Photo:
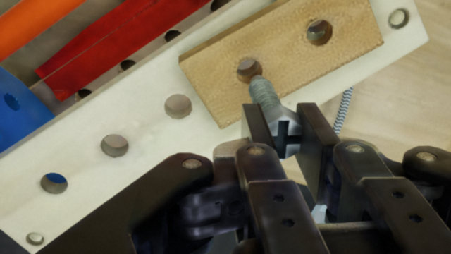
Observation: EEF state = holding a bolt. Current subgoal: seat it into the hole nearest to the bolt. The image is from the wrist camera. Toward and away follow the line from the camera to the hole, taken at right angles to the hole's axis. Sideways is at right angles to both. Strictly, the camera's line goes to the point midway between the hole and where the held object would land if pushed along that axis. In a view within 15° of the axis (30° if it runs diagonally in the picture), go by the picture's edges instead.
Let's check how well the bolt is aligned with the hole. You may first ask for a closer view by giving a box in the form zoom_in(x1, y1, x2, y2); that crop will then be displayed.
zoom_in(200, 40, 300, 140)
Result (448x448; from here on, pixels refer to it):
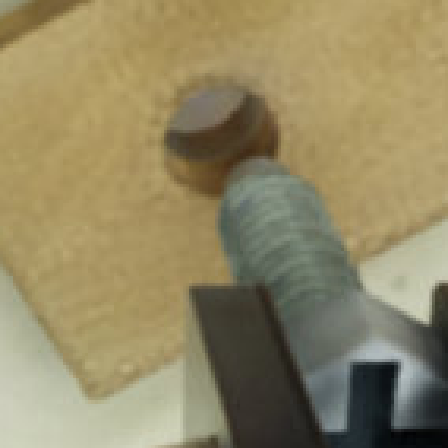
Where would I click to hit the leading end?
(257, 187)
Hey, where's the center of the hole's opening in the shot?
(222, 142)
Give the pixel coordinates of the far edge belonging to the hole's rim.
(242, 191)
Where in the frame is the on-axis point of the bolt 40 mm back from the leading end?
(338, 381)
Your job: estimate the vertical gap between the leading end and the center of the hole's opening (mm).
7.8 mm
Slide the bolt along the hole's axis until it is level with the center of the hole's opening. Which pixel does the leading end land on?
(245, 157)
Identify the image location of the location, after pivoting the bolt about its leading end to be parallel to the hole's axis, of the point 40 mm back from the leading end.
(337, 375)
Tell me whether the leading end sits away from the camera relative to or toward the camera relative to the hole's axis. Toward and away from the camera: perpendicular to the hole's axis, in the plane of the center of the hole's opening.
away
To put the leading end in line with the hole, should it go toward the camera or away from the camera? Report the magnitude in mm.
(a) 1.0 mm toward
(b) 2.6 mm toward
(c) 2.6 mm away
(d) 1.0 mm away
b
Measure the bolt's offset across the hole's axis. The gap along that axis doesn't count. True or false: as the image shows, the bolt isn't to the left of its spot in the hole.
True
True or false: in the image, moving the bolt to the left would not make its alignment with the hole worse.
True
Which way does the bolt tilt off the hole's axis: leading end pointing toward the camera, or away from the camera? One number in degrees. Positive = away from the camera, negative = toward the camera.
-1
